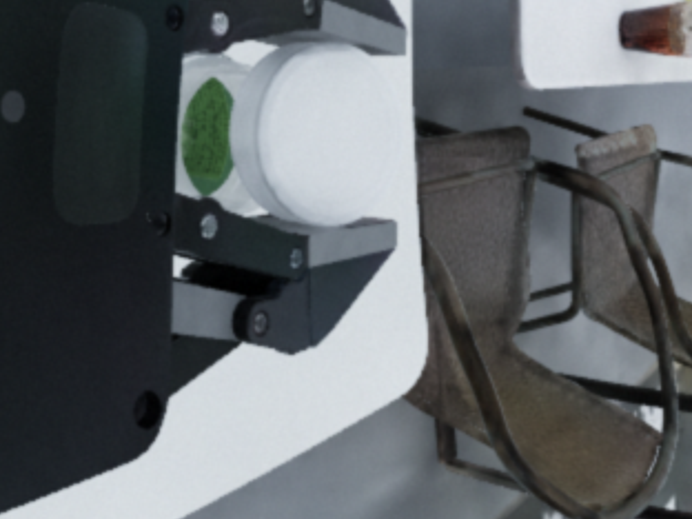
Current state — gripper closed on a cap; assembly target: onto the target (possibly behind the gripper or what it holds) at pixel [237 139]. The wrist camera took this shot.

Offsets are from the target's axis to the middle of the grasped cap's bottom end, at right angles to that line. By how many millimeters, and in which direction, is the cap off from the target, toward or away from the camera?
6.5 mm away from the camera
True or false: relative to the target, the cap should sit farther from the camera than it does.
False
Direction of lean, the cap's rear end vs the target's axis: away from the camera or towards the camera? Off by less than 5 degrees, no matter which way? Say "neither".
Towards
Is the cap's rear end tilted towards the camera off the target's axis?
Yes
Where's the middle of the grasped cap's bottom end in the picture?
[307, 132]
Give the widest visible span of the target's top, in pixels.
154
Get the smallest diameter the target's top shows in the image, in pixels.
118
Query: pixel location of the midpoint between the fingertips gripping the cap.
[353, 135]
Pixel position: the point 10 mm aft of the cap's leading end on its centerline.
[332, 134]
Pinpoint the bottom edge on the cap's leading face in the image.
[302, 222]
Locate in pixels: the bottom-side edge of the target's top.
[233, 217]
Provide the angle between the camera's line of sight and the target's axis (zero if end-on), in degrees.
36
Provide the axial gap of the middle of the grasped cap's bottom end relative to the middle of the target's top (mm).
17.7
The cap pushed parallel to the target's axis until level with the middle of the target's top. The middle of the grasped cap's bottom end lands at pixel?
[259, 129]
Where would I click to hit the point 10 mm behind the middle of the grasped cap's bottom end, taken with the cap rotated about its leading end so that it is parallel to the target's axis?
[337, 134]
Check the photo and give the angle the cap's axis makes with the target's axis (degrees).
8
